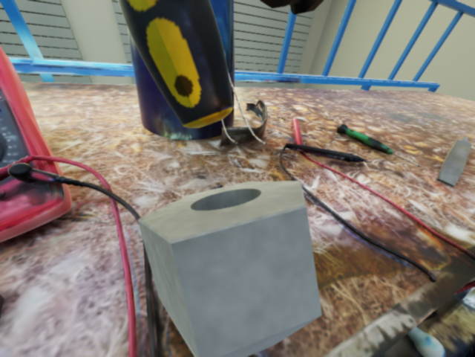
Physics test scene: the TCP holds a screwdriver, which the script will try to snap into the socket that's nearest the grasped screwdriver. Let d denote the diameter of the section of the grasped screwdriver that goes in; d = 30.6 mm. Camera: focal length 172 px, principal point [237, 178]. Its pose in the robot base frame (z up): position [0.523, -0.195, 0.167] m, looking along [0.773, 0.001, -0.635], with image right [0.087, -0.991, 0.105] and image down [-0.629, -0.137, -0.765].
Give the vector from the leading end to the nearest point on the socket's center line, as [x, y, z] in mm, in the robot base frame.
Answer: [-2.9, -0.5, 2.0]

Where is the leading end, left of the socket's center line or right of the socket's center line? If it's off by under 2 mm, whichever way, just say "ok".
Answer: ok

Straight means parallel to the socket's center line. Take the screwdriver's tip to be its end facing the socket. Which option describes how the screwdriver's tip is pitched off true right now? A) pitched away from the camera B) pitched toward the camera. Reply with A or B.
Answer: A

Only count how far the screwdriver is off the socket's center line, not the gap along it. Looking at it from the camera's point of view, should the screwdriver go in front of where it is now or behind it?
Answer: front

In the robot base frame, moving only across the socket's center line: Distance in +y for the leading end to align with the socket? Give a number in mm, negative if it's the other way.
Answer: 0

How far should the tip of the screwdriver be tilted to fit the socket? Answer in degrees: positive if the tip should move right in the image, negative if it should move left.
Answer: -10°

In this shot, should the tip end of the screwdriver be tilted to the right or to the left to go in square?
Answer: It should be tilted to the left.

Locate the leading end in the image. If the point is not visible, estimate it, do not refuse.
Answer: [211, 123]

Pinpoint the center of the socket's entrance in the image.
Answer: [226, 198]

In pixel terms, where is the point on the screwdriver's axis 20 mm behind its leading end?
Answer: [192, 76]

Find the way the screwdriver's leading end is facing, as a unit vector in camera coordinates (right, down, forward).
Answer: [0.32, 0.87, 0.36]

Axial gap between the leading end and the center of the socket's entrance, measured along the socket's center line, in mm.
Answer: 35 mm

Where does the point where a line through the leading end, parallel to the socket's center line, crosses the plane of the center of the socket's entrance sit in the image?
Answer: [225, 196]

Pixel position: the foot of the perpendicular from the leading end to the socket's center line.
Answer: [210, 121]
